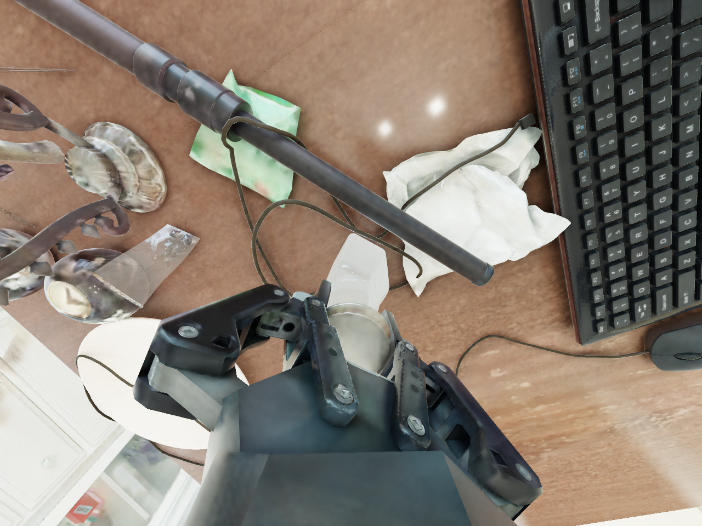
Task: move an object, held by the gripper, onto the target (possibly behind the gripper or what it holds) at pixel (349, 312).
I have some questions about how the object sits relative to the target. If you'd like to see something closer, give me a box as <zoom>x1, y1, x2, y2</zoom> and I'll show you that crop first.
<zoom>270, 240, 420, 390</zoom>
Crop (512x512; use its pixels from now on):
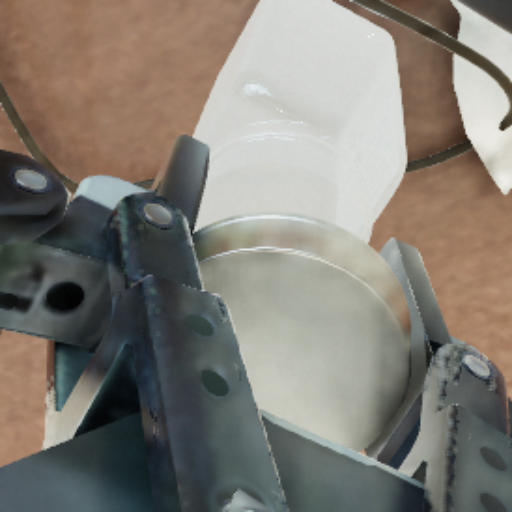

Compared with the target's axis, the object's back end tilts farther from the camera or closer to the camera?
Closer

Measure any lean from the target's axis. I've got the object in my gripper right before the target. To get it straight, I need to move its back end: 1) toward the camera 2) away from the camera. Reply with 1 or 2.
2

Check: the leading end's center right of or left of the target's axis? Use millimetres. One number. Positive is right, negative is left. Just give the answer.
2.2

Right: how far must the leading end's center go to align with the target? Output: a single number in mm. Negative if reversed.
-2.2

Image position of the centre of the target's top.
(272, 247)

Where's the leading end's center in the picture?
(274, 327)

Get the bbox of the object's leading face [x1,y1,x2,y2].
[142, 209, 409, 434]

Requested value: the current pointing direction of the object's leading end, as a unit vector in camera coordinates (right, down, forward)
[0.05, -0.35, 0.94]

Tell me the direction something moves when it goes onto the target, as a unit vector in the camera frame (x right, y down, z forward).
[0.07, -0.37, 0.92]

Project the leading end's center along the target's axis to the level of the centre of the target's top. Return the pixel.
(283, 249)
